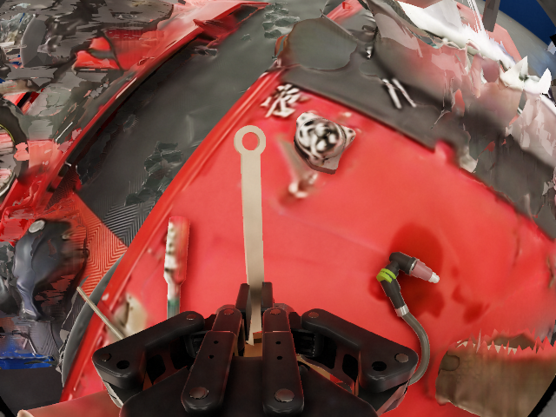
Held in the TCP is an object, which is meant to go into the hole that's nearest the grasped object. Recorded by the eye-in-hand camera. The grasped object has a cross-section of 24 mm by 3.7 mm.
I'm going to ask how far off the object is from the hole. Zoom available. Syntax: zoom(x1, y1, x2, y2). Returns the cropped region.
zoom(190, 230, 350, 390)
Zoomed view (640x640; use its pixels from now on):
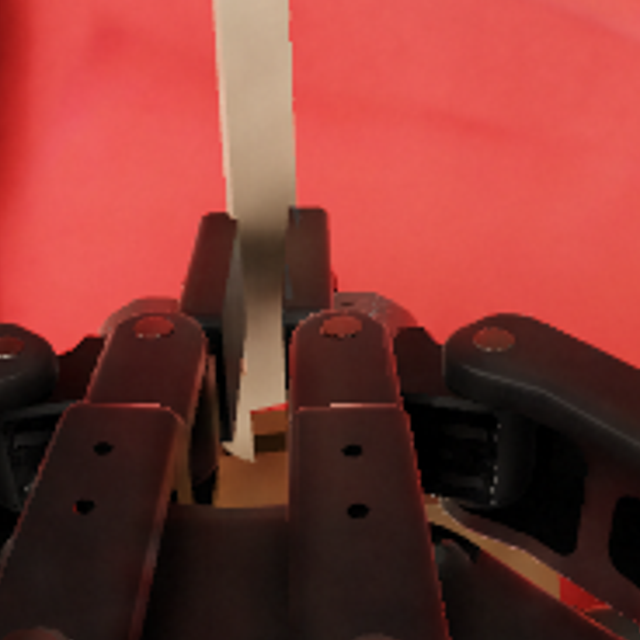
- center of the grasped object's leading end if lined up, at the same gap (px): (283, 437)
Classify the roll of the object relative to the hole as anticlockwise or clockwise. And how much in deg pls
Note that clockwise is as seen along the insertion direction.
anticlockwise, 22°
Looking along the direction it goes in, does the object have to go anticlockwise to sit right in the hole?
No
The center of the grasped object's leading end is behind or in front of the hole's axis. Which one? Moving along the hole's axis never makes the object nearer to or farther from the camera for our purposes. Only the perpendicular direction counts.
in front
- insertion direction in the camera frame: [0.16, 0.96, 0.22]
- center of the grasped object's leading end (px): (279, 448)
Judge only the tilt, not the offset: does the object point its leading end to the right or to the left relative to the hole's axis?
left
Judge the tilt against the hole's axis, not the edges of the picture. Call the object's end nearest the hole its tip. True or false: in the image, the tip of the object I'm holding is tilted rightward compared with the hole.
False
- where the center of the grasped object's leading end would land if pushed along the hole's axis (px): (280, 452)
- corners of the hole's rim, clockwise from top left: (220, 438), (351, 423), (352, 442), (217, 457)
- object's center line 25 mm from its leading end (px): (271, 345)
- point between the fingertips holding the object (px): (267, 263)
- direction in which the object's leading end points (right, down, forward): [0.02, 0.98, 0.18]
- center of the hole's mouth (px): (284, 441)
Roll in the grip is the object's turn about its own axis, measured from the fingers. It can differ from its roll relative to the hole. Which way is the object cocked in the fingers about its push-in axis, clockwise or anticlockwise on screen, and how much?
anticlockwise, 22°
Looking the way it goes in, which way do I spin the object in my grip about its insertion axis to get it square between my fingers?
Clockwise
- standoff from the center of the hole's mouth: 1 mm
